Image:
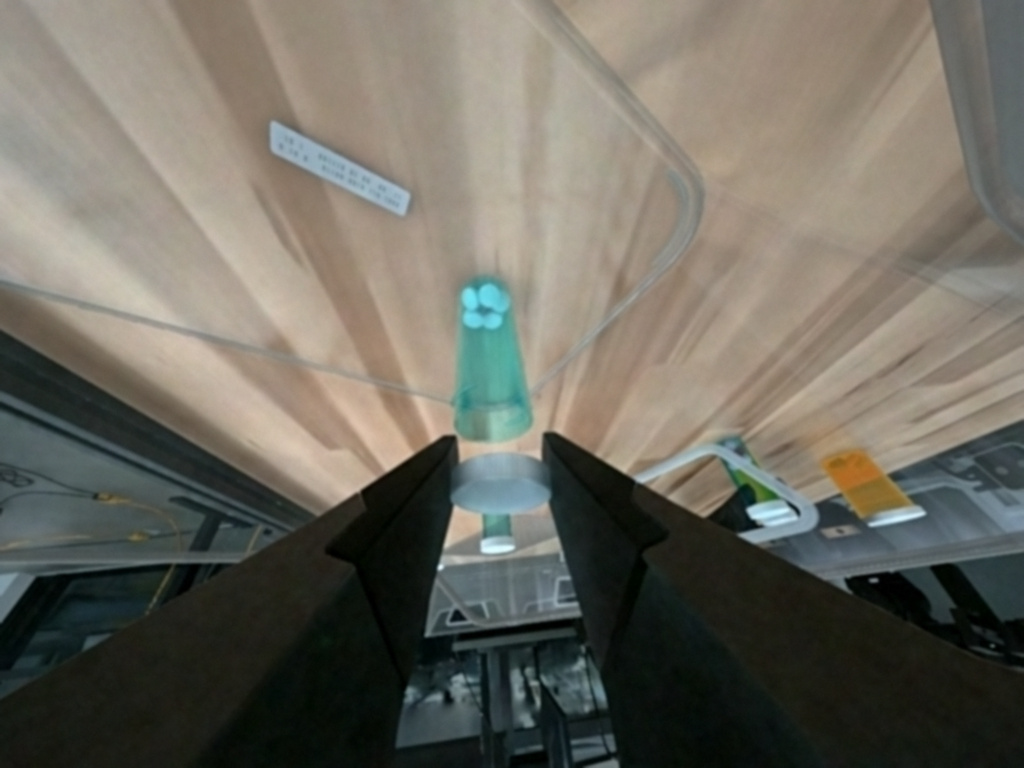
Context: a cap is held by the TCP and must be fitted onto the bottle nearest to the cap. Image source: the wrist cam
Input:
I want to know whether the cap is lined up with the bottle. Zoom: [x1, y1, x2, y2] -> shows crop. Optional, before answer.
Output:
[430, 350, 580, 500]
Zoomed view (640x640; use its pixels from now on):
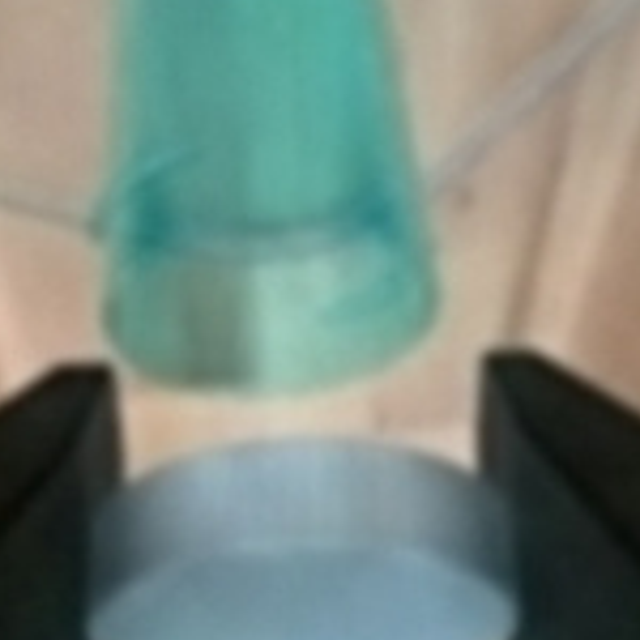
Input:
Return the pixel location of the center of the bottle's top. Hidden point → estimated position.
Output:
[273, 319]
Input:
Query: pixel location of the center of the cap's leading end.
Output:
[302, 532]
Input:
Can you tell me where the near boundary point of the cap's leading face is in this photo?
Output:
[296, 433]
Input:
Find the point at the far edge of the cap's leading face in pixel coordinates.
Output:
[307, 609]
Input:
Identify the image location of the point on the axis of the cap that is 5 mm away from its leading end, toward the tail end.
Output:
[304, 609]
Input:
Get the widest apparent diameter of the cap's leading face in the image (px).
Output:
415 px
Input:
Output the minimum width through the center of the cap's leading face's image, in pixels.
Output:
174 px
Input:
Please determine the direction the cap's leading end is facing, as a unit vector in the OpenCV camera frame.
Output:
[-0.04, -0.76, 0.65]
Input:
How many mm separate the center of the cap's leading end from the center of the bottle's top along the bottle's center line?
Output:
13 mm
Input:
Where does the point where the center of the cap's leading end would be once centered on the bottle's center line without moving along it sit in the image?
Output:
[287, 501]
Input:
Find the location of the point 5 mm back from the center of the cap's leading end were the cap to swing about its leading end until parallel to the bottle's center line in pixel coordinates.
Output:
[308, 610]
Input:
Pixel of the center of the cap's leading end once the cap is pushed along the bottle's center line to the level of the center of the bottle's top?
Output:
[288, 354]
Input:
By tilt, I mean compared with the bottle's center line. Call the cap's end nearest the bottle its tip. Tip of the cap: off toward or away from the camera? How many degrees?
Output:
Away, 1.6°
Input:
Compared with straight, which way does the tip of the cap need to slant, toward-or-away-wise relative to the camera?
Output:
Toward the camera
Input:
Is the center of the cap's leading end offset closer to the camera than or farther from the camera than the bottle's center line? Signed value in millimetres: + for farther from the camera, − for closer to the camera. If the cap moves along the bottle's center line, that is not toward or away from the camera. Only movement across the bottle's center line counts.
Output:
5
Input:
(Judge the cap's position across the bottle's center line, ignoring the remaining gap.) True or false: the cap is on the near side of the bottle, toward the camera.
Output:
False
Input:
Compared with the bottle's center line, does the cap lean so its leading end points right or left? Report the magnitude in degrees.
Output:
right, 3.3 degrees
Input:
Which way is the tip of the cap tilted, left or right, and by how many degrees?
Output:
Right, 3.3 degrees
